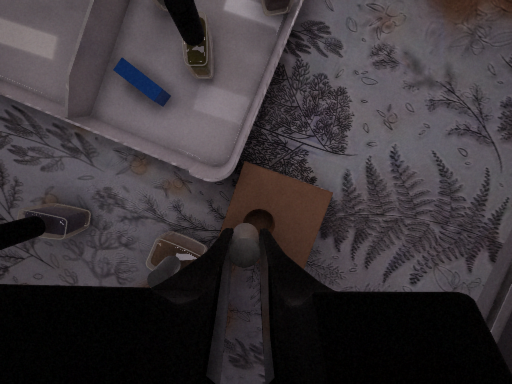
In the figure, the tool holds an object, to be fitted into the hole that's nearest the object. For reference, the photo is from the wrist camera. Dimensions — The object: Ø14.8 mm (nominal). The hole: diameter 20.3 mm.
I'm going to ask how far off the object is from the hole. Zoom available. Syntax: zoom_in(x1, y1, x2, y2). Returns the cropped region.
zoom_in(210, 180, 310, 280)
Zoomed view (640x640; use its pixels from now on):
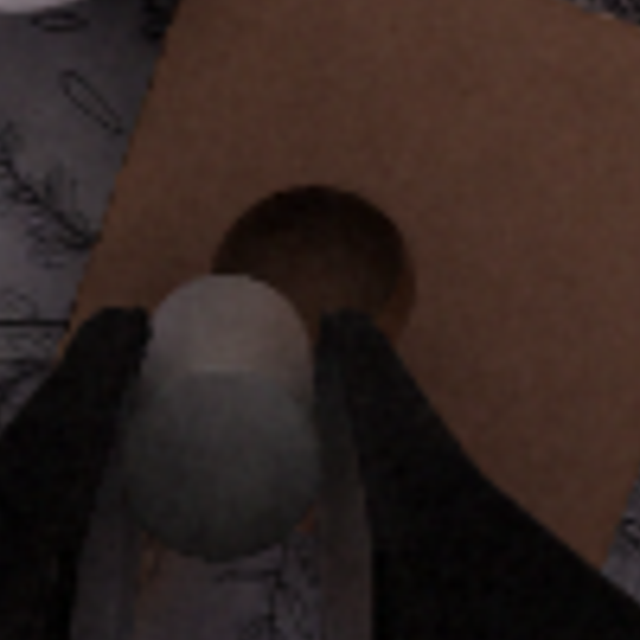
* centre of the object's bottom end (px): (225, 356)
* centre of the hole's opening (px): (313, 287)
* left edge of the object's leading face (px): (141, 357)
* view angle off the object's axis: 16°
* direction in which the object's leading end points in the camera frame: [-0.02, -0.12, 0.99]
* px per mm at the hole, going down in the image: 9.9
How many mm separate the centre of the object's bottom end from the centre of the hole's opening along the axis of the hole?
Can't tell exactly when looking along the axis: about 4 to 23 mm. A look from the side would help.
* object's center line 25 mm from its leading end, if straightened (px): (223, 451)
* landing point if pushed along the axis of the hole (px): (227, 300)
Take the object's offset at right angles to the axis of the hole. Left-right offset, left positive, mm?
8.5 mm
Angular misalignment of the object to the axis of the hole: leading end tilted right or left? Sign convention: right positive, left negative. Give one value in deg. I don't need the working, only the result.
1
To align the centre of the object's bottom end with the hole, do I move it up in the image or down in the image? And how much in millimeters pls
up, 1.2 mm
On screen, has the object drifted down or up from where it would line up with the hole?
Down
